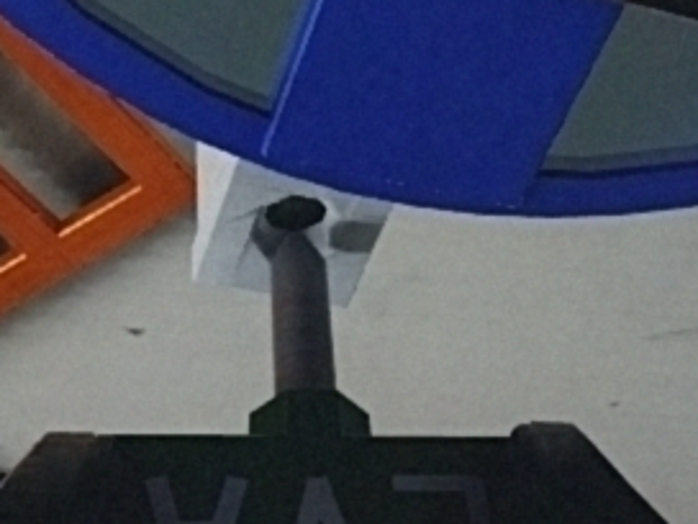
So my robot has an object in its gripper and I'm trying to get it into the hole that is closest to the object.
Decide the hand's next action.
It's lined up and straight, so guide it straight in.
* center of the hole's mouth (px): (298, 229)
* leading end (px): (296, 237)
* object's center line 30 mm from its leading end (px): (309, 452)
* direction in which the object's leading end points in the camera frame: [-0.08, -0.64, 0.76]
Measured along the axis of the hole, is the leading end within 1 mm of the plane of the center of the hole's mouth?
yes
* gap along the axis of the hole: 0.7 mm
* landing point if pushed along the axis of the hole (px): (296, 232)
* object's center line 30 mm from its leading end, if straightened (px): (319, 453)
